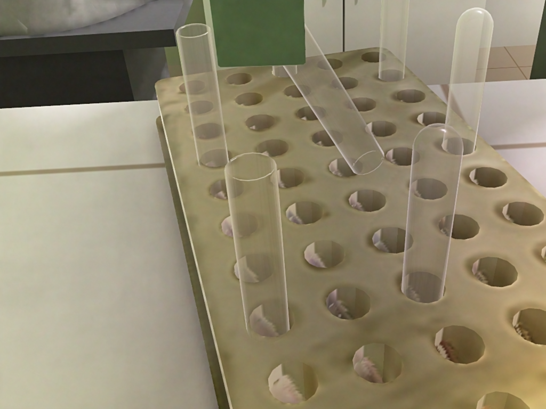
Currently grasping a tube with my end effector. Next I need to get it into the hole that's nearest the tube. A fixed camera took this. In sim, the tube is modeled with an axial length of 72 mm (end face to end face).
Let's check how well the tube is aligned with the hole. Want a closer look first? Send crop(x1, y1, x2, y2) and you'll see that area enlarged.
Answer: crop(260, 50, 450, 240)
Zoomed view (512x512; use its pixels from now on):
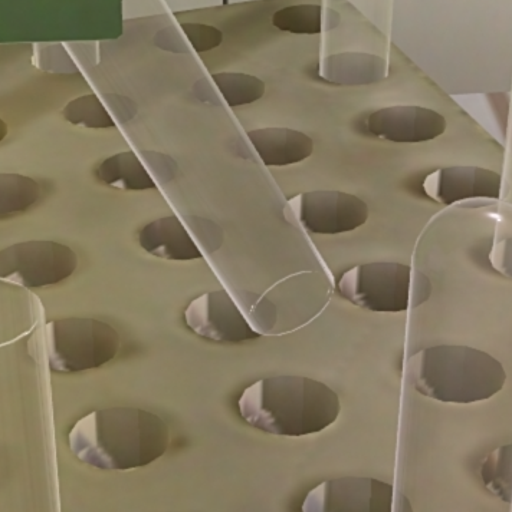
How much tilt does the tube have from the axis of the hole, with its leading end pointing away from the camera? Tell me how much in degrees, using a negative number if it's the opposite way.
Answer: +5
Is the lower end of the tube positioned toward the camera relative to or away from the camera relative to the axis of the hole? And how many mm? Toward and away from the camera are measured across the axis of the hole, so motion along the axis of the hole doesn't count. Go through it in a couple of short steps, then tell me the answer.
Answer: Leading end at [292, 303], hole at [289, 404]
Gap along the axis ≈ 14.6 mm
Pushed straight in, it lands at [289, 402]
Its miss has a component of 2.6 px away from the camera
Scale that way ≈ 4.9 px/mm
Offset = 2.6 / 4.9 = 0.5 mm
=> 0.5 mm away
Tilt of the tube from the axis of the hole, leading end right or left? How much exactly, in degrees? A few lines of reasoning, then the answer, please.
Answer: Leading end at [292, 303]
30 mm back along its center line: [168, 108]
If it were straight, that would be at [299, 68]
The difference has a component of 130.1 px left
At about 9.39 px/mm, that's 130.1 / 9.39 = 13.9 mm
Its top leans asin(13.9 / 30) = 28° that way, so its leading end points right
=> 28 degrees right
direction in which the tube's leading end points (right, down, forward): [0.53, 0.66, 0.53]
